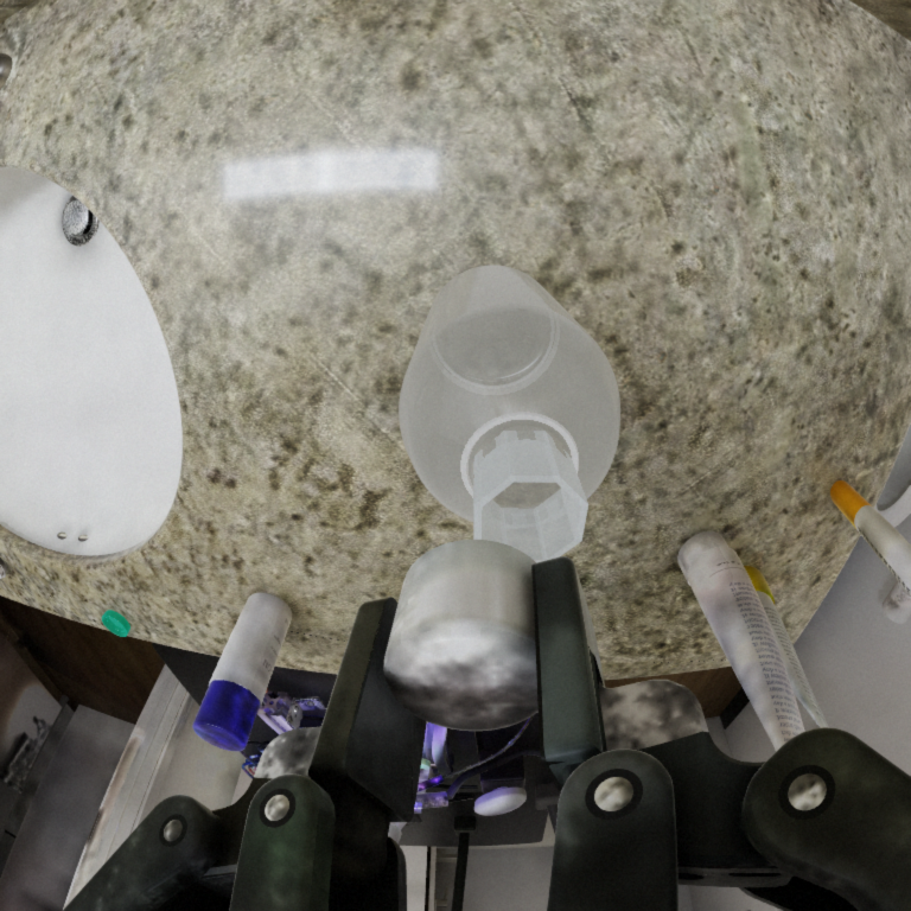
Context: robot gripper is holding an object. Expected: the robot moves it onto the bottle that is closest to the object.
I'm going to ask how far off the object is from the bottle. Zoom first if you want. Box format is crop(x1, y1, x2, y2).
crop(350, 350, 740, 740)
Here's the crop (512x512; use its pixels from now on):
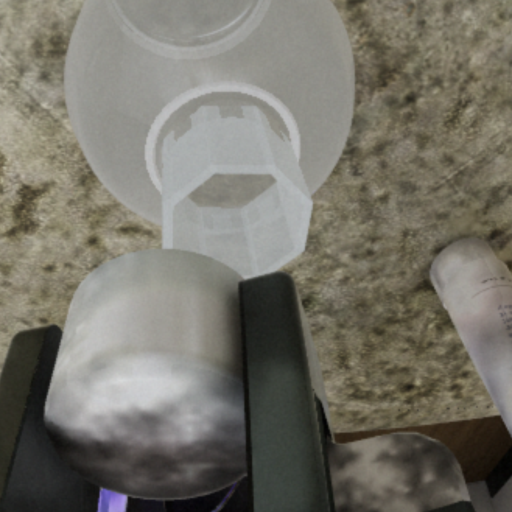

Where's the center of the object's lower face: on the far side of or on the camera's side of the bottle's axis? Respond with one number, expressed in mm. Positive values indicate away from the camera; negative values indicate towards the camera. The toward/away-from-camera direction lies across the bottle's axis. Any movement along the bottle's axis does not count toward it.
10.2

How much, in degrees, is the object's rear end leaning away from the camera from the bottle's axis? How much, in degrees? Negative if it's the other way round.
-4

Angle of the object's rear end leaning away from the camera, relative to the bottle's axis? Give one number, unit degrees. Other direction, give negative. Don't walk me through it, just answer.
-4

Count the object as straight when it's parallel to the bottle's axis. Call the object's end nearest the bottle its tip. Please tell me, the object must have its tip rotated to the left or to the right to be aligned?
To the left.

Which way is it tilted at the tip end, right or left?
right

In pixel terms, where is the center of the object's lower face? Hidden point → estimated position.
[165, 327]

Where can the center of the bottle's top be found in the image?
[237, 228]

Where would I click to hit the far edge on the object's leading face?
[174, 390]

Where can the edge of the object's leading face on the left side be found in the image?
[70, 330]

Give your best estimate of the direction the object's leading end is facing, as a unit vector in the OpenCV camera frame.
[0.07, -0.43, 0.90]

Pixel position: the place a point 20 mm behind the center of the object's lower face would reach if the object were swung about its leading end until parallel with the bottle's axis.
[168, 441]

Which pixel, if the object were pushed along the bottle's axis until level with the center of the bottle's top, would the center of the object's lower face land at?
[164, 287]
